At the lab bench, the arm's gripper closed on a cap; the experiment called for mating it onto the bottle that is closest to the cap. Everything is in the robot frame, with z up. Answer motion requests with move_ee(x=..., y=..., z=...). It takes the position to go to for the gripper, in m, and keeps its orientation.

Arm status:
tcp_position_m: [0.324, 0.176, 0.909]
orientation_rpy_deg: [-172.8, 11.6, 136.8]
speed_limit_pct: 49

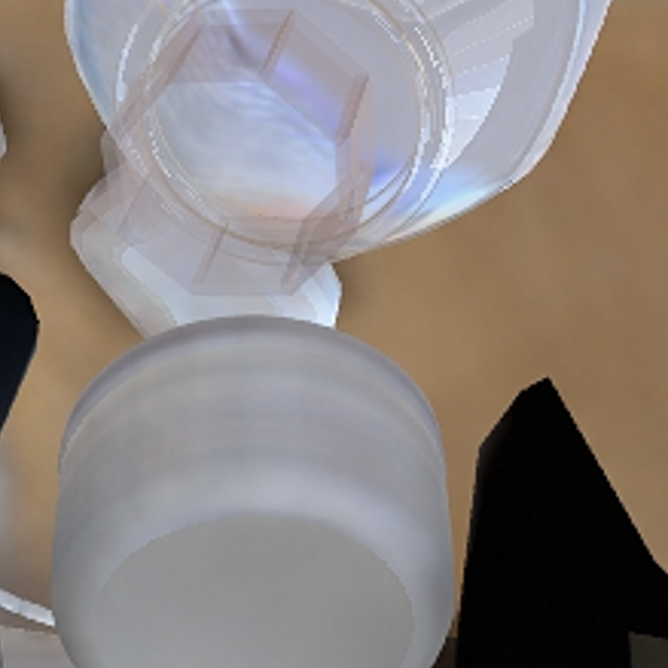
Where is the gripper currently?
[0.324, 0.176, 0.909]
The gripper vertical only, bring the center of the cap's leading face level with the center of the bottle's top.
move_ee(x=0.324, y=0.176, z=0.878)
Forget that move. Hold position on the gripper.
move_ee(x=0.324, y=0.176, z=0.909)
